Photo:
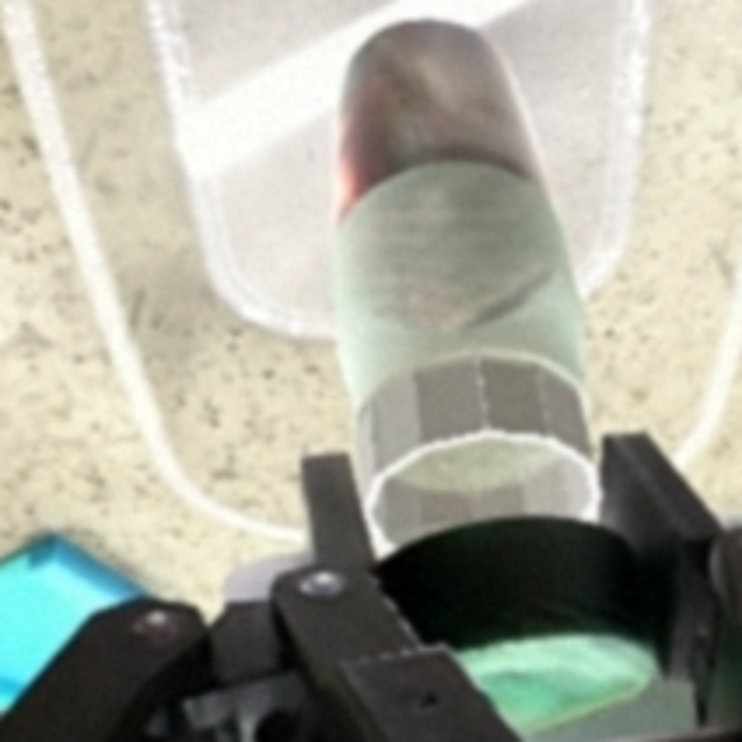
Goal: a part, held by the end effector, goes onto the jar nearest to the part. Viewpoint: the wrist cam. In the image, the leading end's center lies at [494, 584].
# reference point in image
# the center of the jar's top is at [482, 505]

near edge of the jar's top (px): [473, 433]
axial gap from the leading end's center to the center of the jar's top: 13 mm
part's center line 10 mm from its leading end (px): [505, 648]
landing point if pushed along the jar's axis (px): [484, 507]
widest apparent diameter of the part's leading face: 287 px
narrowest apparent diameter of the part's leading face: 124 px
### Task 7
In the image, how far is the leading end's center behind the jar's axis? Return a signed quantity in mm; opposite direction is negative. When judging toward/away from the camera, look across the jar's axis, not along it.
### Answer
0
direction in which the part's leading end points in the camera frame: [-0.07, -0.84, 0.54]
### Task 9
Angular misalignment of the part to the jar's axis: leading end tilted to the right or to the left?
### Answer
left
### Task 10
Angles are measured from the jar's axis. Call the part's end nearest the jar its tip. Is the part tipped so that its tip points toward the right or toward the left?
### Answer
Its tip points toward the left.
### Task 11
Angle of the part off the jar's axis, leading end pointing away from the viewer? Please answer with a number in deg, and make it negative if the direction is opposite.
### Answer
-5
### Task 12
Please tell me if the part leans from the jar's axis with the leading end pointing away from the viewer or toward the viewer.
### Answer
toward
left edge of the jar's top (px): [364, 521]
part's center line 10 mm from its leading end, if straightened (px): [501, 646]
